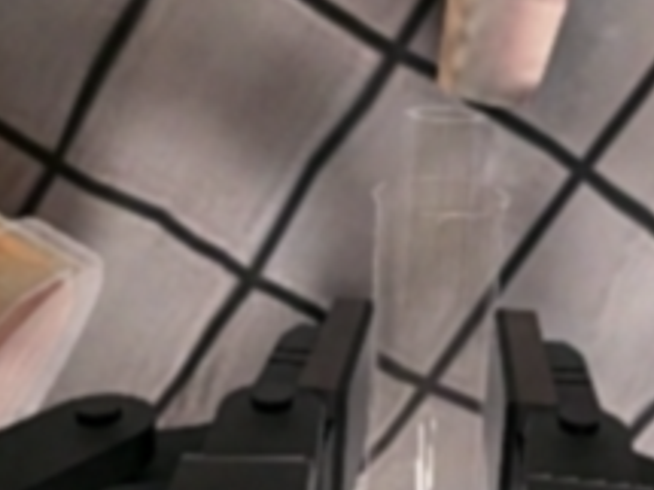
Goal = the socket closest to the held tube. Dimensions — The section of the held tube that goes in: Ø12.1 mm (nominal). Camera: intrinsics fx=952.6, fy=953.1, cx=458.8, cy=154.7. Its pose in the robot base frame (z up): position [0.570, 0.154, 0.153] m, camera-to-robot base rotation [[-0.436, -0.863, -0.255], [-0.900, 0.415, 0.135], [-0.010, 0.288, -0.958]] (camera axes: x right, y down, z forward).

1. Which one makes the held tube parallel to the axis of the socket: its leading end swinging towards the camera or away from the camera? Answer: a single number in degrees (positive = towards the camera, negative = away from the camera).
3.4
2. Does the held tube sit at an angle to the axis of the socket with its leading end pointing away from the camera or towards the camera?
Away
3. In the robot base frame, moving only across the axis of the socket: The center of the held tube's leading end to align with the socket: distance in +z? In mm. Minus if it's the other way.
-3
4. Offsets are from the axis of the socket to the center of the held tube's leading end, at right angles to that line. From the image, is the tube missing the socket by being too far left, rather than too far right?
Yes
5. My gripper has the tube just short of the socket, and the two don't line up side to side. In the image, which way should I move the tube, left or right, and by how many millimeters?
Right, 5 mm
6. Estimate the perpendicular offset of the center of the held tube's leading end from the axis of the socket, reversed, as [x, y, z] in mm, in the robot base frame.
[-3.2, -4.0, -2.5]
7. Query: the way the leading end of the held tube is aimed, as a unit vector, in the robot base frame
[0.87, -0.49, -0.08]
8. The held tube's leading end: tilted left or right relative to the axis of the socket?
Left
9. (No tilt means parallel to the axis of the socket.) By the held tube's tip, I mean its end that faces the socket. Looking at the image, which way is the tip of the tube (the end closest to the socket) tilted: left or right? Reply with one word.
left
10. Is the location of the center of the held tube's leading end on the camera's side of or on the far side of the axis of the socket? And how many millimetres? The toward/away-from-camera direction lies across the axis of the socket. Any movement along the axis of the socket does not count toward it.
Can't tell exactly from this view: probably between 9 mm to the camera's side and 1 mm to the far side. A closer look or another angle would help.
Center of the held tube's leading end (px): (446, 114)
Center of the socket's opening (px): (484, 94)
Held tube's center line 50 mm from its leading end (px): (428, 420)
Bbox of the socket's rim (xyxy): [441, 82, 526, 107]
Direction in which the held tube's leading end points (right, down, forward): [0.06, -0.98, -0.21]
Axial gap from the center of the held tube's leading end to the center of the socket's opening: 4 mm
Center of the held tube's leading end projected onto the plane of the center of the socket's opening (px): (451, 90)
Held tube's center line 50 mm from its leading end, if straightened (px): (383, 404)
